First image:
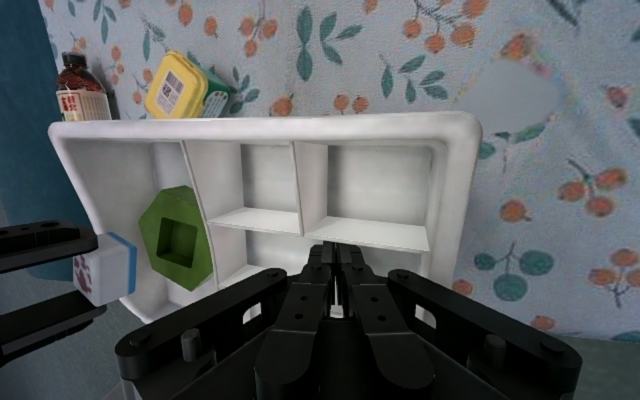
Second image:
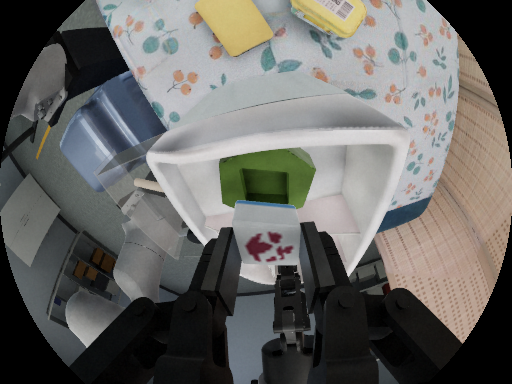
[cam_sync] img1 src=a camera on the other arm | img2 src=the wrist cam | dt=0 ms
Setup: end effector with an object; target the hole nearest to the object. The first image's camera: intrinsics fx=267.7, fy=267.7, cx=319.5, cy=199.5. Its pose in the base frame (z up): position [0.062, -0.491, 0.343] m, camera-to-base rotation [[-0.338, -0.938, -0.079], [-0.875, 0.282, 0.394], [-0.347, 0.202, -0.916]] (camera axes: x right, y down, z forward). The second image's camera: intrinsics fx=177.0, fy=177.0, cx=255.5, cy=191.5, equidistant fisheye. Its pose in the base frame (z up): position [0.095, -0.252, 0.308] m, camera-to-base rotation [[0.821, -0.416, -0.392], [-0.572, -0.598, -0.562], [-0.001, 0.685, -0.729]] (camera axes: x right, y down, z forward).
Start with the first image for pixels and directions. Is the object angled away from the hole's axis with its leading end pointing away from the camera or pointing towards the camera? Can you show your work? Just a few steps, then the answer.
Leading end at (124, 260)
10 mm back along its center line: (103, 266)
If it were straight, that would be at (105, 268)
The difference has a component of 1.9 px away from the camera
At about 1.08 px/mm, that's 1.9 / 1.08 = 1.8 mm
Its rear end leans asin(1.8 / 10) = 10° that way, so its leading end points towards the camera
So: Towards
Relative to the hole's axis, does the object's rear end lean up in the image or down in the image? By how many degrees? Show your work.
Leading end at (124, 260)
10 mm back along its center line: (103, 266)
If it were straight, that would be at (105, 268)
The difference has a component of 2.1 px up in the image
At about 1.85 px/mm, that's 2.1 / 1.85 = 1.1 mm
Its rear end leans asin(1.1 / 10) = 6° that way, so its leading end points down in the image
So: Up, 6°
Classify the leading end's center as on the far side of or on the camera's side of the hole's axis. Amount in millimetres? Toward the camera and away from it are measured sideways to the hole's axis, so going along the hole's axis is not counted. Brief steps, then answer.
The first image: leading end at (124, 260), hole at (175, 242)
The second image: leading end at (267, 222), hole at (266, 188)
Let g be the gap along the axis, d the offset away from the first image's camera, and s the offset downward in the first image
s ≈ -1.6 mm
In the first image it looks 27.3 mm out along the axis: 0.79 g + 0.61 d = 27.3
In the second image it looks 19.3 mm out along the axis: 0.67 g - 0.62 d + 0.4 s = 19.3
Solving: g = 32.4 mm, d = 2.8 mm
So: Far side, 2.8 mm
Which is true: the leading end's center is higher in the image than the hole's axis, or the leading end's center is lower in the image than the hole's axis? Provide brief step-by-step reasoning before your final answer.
Leading end at (124, 260), hole at (175, 242)
Gap along the axis ≈ 32.3 mm
Pushed straight in, it lands at (172, 241)
Its miss has a component of 2.4 px up in the image
Scale that way ≈ 1.46 px/mm
Offset = 2.4 / 1.46 = 1.6 mm
So: Higher
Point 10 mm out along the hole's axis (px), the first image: (162, 247)
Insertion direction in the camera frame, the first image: [0.35, -0.20, 0.92]
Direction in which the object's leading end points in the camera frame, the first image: [0.53, -0.15, 0.83]
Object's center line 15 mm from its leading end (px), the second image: (268, 242)
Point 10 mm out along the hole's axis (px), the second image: (266, 198)
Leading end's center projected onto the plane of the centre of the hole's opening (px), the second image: (265, 184)
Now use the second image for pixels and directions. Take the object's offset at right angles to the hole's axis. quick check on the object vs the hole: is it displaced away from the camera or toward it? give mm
toward the camera, 3.2 mm
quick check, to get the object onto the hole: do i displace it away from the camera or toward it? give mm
away from the camera, 3.2 mm
